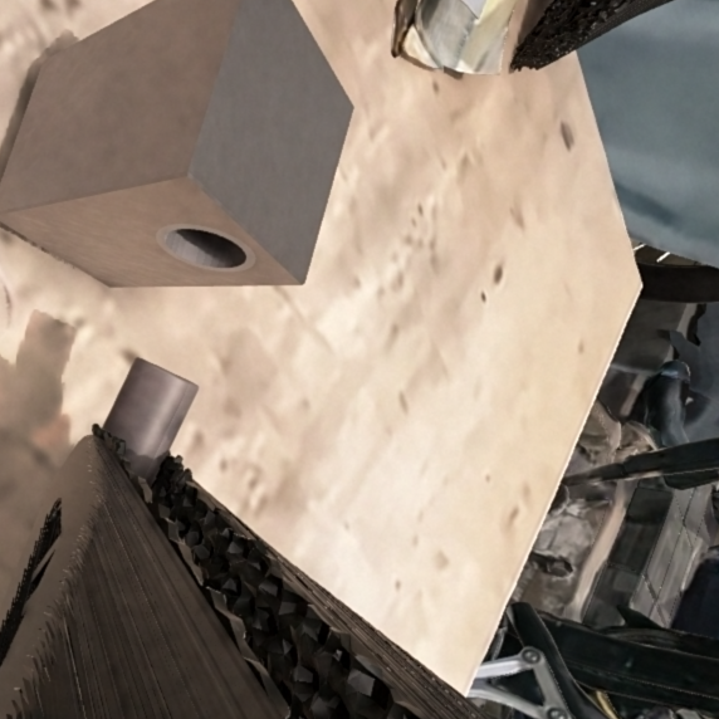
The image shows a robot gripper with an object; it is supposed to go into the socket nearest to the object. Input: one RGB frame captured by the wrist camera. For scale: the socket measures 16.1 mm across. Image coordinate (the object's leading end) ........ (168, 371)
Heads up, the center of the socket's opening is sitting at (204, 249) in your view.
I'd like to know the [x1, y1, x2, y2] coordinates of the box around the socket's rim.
[164, 228, 246, 268]
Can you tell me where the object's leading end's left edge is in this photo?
(136, 355)
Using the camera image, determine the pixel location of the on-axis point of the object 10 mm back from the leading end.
(145, 418)
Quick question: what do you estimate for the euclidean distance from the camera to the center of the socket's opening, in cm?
10.8 cm
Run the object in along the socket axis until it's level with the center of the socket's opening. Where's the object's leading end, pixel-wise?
(204, 250)
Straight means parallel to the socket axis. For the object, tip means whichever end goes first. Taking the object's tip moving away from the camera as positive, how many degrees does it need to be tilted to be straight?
9°
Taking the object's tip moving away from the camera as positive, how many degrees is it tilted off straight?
-9°
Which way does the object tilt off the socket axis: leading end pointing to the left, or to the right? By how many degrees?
9 deg right
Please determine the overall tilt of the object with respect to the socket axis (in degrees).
12
